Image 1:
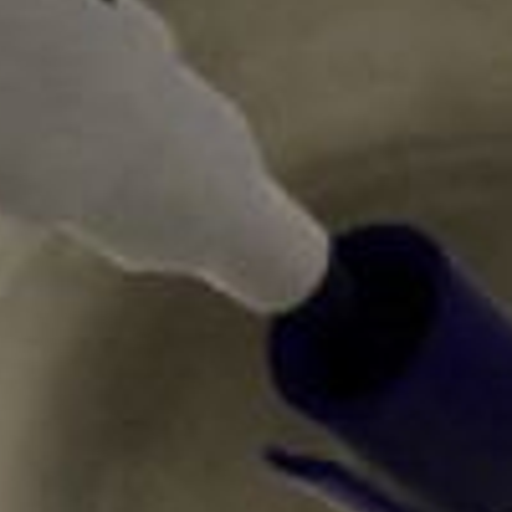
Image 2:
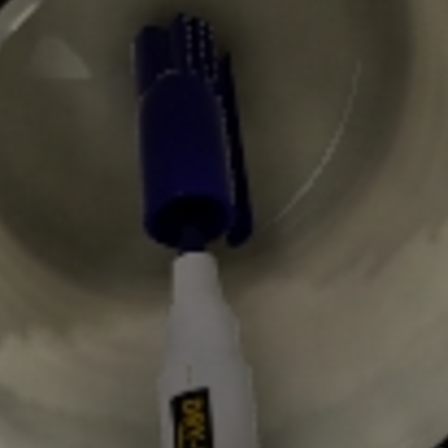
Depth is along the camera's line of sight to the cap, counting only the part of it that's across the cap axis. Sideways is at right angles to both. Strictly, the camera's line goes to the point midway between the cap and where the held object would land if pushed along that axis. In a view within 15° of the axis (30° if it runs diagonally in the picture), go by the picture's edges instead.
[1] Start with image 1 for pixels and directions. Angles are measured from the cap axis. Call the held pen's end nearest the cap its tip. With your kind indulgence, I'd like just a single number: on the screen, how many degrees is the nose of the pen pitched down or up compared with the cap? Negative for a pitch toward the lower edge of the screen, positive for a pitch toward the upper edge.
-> +2.0°

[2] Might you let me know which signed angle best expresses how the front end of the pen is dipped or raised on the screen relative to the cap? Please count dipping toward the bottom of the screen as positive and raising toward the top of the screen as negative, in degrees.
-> -2.0°

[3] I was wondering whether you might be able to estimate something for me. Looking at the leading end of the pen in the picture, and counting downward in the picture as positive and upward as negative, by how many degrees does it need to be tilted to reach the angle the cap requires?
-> +2.0°
